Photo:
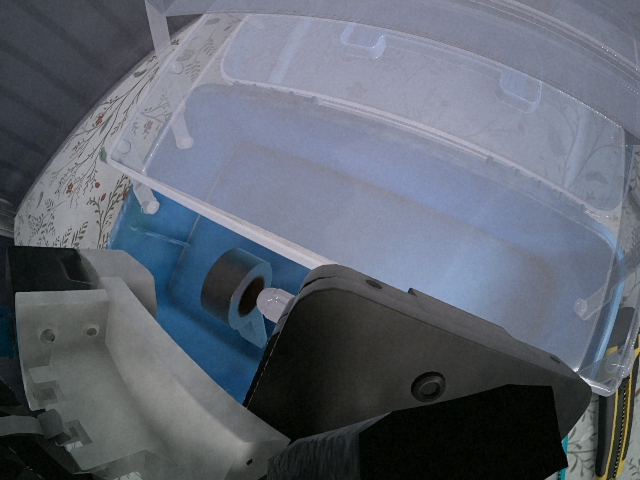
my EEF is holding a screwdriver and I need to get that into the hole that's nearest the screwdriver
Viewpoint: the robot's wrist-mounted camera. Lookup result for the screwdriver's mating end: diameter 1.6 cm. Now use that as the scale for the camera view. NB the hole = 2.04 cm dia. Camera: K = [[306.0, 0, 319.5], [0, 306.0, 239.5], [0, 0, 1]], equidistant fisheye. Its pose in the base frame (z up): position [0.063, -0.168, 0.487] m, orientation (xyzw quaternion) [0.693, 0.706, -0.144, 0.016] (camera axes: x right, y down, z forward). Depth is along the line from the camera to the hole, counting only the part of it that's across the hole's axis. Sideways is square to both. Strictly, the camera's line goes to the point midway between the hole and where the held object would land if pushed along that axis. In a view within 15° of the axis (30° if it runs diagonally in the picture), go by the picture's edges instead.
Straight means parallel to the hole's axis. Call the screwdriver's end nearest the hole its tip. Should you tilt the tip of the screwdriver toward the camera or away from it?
away

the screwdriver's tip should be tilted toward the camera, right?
no

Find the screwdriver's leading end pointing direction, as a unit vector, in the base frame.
[-0.40, -0.90, 0.17]

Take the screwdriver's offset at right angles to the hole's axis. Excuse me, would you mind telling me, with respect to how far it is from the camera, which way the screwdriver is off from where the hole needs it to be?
Too far from the camera

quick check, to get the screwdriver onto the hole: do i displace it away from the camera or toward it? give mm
toward the camera, 3.5 mm

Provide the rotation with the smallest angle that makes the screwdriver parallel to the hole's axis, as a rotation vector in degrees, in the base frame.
[9, -4, 1]

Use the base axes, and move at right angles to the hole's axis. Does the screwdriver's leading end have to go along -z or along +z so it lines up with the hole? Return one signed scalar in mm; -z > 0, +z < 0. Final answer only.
-3.8

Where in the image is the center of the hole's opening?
(251,296)

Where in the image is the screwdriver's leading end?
(258,295)

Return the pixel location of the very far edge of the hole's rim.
(258,300)

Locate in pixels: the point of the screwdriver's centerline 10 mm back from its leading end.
(276,304)

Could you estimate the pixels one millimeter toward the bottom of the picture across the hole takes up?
2.0

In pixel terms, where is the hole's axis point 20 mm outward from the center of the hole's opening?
(286,315)

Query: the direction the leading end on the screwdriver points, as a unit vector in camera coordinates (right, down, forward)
[-0.90, -0.42, 0.11]

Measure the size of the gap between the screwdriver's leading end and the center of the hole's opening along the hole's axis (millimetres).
1.7 mm

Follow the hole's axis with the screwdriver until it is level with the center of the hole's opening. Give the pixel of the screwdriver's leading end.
(256,294)

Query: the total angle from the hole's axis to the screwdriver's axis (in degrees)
10°
